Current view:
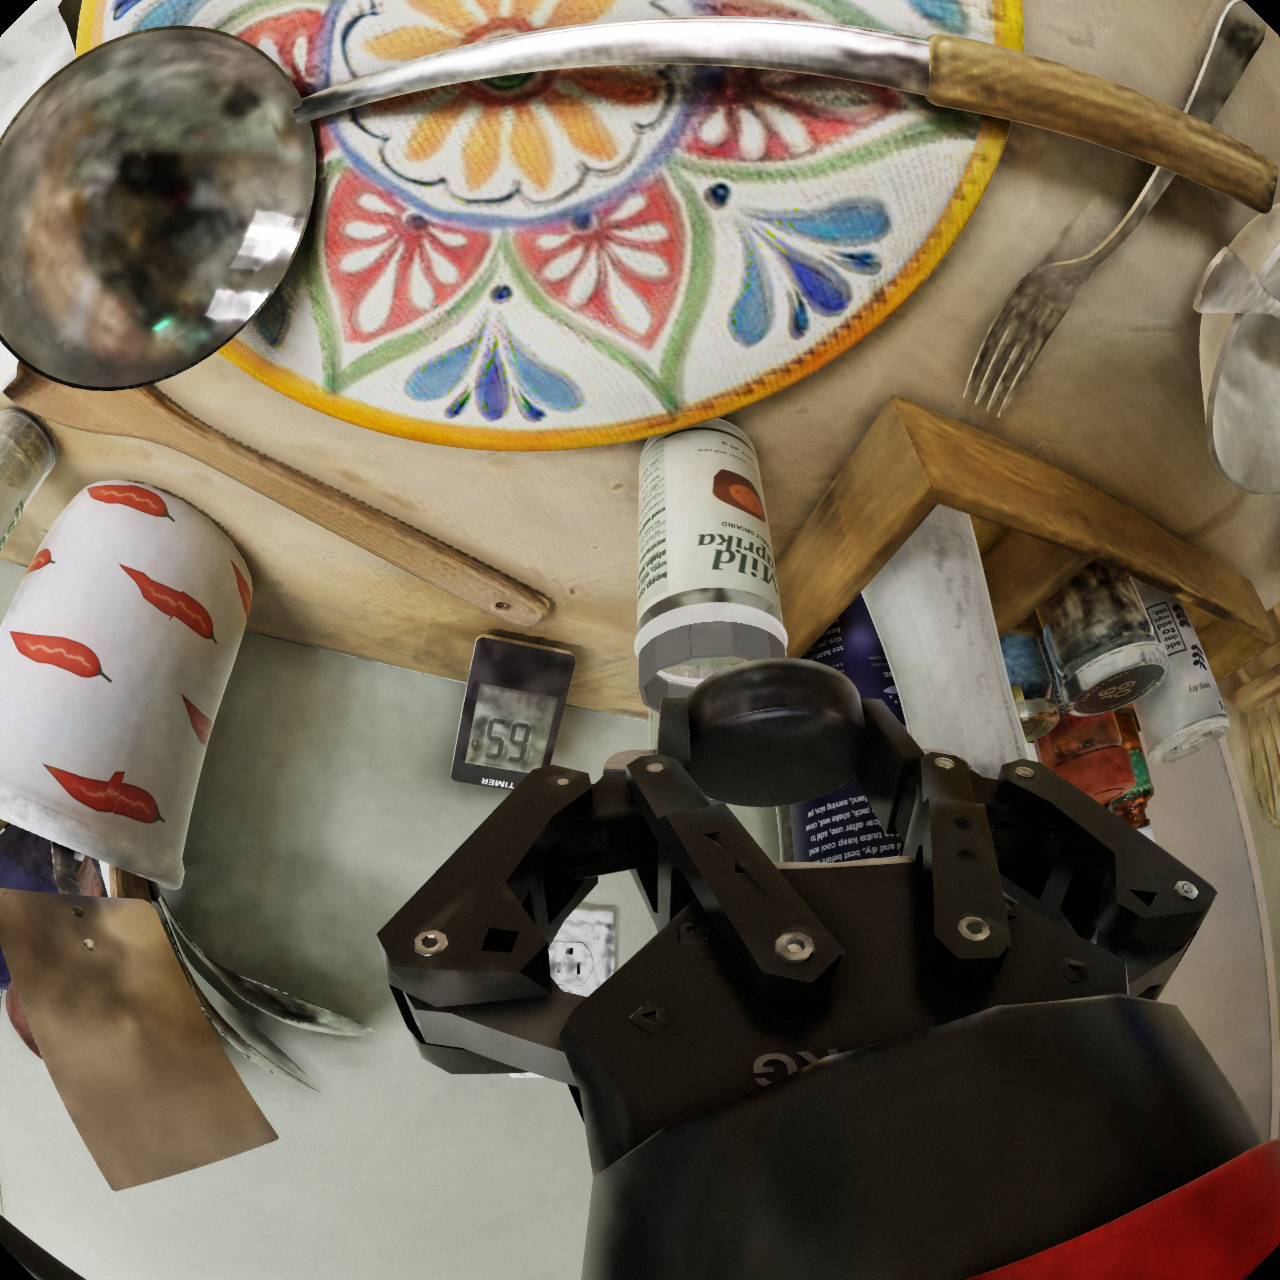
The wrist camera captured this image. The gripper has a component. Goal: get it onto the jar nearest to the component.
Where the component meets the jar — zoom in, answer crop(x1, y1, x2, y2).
crop(470, 420, 980, 930)
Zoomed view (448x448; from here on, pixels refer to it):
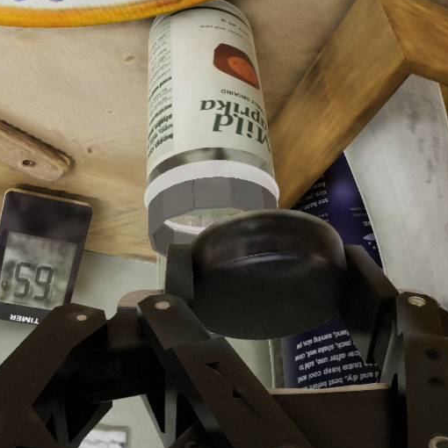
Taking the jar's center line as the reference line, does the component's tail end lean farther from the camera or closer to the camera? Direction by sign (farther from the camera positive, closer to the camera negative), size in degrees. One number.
-11
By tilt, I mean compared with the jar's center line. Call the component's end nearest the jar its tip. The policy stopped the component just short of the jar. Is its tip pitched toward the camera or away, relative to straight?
Its tip is pitched away from the camera.
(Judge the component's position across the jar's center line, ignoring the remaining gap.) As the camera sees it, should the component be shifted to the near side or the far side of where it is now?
the far side
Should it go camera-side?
No.
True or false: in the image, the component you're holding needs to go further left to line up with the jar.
True
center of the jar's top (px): [214, 238]
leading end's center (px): [264, 260]
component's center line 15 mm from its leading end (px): [268, 300]
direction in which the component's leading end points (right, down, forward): [0.04, -0.73, 0.68]
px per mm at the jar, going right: 2.9
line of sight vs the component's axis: 55 deg
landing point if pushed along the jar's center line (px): [260, 226]
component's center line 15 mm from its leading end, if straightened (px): [268, 304]
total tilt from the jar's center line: 11 deg
